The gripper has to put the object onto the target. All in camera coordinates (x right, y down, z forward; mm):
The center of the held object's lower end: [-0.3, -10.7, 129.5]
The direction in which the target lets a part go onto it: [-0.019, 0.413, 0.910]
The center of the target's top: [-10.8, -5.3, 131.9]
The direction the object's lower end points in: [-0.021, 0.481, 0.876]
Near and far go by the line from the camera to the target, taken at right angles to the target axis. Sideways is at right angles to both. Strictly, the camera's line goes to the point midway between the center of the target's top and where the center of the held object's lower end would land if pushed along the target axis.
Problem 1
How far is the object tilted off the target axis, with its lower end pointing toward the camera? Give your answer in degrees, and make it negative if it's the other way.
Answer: +4
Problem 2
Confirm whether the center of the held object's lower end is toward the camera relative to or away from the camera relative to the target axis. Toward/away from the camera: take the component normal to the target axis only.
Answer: Away
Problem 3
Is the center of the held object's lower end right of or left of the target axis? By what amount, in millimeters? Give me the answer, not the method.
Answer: Right, 10.6 mm
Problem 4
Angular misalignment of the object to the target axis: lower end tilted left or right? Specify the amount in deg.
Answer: 0 deg
